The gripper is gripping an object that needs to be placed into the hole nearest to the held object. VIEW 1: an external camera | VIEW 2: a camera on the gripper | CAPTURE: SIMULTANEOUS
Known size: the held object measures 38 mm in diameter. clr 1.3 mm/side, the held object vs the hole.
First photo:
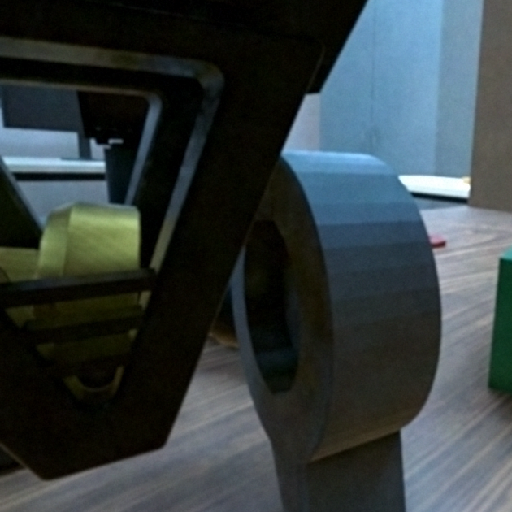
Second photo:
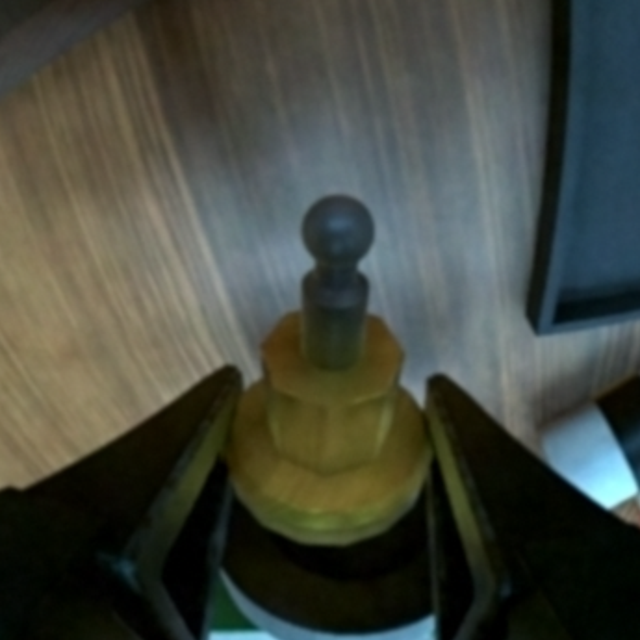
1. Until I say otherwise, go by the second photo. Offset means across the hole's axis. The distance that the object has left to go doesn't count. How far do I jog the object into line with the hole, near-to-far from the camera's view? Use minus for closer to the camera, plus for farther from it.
+4.1 mm
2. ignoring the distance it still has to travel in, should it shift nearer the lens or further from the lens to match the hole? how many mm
further from the lens, 4.1 mm
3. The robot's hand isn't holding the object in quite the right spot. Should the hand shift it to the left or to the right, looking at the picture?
It should shift it to the right.
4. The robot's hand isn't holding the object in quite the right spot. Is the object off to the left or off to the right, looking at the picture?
It's off to the left.
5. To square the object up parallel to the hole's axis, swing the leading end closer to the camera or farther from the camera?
Closer
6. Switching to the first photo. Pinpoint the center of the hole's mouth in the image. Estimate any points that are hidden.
(267, 304)
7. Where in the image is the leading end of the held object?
(126, 314)
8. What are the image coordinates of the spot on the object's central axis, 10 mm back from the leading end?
(55, 314)
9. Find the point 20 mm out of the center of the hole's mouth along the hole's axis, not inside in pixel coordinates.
(166, 318)
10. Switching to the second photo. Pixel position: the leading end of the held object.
(327, 457)
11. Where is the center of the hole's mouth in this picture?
(350, 507)
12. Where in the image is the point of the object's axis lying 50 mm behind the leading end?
(336, 266)
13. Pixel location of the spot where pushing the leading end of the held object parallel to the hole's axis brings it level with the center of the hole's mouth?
(325, 520)
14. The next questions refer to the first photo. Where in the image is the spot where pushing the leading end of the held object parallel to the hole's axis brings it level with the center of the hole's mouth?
(275, 295)
